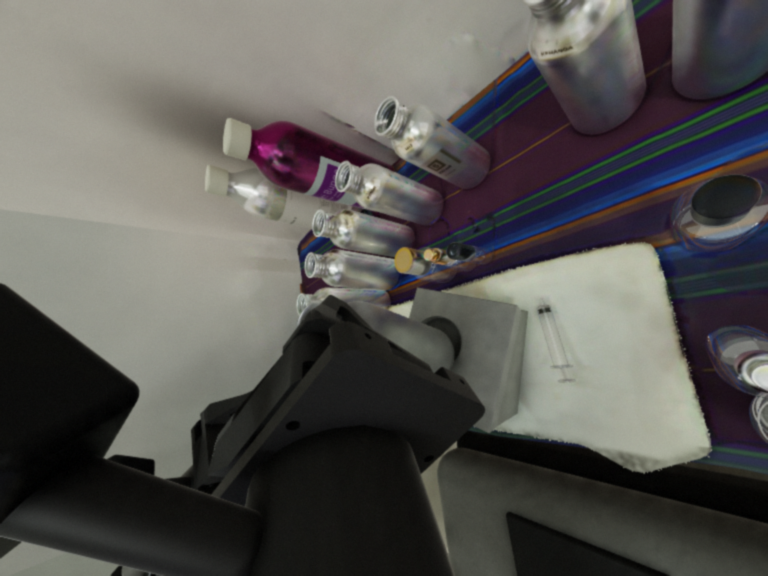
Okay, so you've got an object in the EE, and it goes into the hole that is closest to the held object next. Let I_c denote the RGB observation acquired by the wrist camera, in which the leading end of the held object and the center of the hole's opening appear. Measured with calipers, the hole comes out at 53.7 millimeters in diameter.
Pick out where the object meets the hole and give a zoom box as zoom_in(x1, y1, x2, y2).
zoom_in(360, 290, 490, 420)
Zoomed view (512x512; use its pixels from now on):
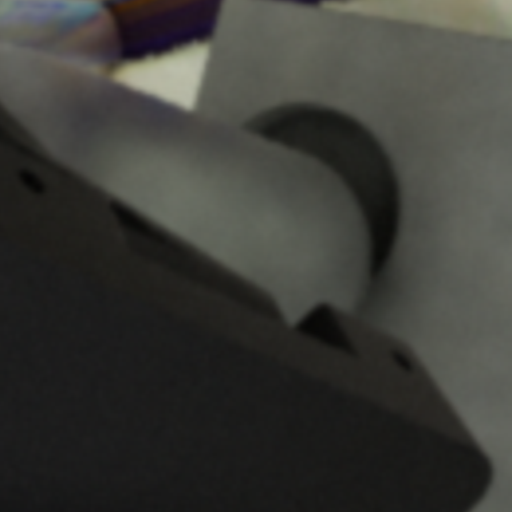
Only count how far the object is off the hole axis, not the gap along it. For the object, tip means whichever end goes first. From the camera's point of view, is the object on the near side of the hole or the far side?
The far side.
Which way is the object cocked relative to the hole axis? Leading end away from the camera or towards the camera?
towards
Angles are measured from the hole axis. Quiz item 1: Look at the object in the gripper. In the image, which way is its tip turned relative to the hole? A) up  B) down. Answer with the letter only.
B
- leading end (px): (279, 252)
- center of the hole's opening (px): (298, 202)
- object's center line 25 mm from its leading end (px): (228, 242)
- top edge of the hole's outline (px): (312, 102)
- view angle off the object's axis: 29 deg
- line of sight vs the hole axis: 22 deg
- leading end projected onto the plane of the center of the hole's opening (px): (285, 253)
